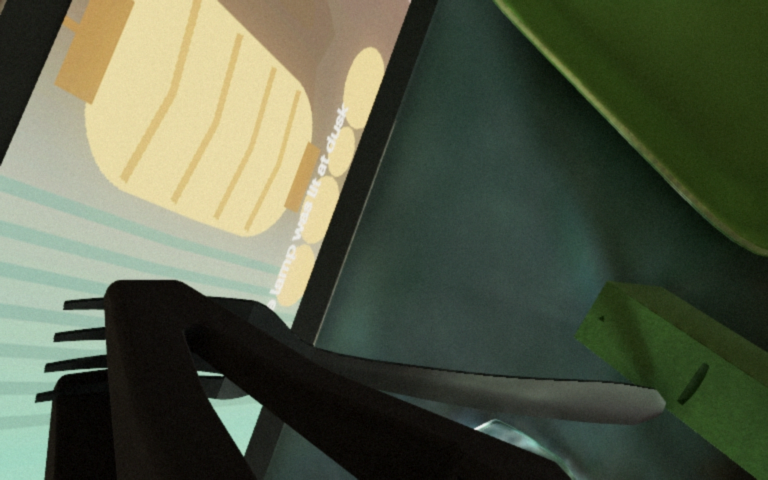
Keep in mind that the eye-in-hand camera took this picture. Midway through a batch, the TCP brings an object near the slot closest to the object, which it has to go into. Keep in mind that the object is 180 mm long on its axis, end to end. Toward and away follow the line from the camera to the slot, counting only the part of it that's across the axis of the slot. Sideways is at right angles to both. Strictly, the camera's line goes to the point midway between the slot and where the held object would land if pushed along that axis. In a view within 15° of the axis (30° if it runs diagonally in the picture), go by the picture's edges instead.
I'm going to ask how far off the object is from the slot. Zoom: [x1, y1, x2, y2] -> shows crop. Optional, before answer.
[570, 310, 740, 480]
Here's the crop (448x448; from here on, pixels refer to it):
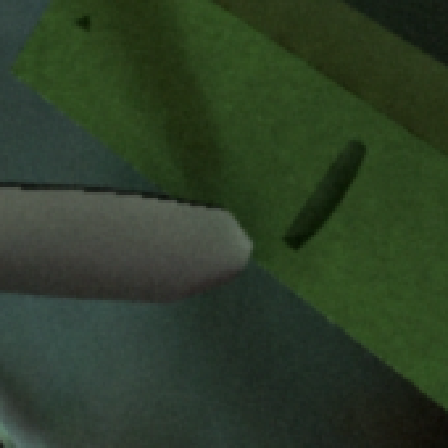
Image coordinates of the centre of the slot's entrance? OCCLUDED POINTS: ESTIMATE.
(326, 197)
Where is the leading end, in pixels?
(239, 262)
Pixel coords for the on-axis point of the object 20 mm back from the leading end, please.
(138, 249)
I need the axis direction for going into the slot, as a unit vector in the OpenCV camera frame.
[0.73, 0.10, 0.68]
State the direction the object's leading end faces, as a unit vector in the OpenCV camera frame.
[0.83, 0.22, 0.51]
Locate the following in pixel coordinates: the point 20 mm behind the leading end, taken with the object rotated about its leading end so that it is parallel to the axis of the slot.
(167, 277)
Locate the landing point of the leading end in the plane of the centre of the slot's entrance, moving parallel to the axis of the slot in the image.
(251, 260)
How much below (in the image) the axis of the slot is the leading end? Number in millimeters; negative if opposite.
6
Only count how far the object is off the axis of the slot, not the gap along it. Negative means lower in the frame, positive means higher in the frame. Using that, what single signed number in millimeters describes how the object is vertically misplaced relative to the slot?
-6 mm
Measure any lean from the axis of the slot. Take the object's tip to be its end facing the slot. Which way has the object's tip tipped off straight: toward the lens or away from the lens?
Toward the lens, by 8°.
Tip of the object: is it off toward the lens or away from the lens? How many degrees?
Toward the lens, 8°
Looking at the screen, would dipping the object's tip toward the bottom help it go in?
No
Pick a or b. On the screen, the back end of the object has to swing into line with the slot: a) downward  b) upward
a
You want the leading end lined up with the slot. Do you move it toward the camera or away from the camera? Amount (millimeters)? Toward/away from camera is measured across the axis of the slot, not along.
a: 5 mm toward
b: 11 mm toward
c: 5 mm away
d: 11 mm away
b
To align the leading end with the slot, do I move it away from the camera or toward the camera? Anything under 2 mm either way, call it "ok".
toward
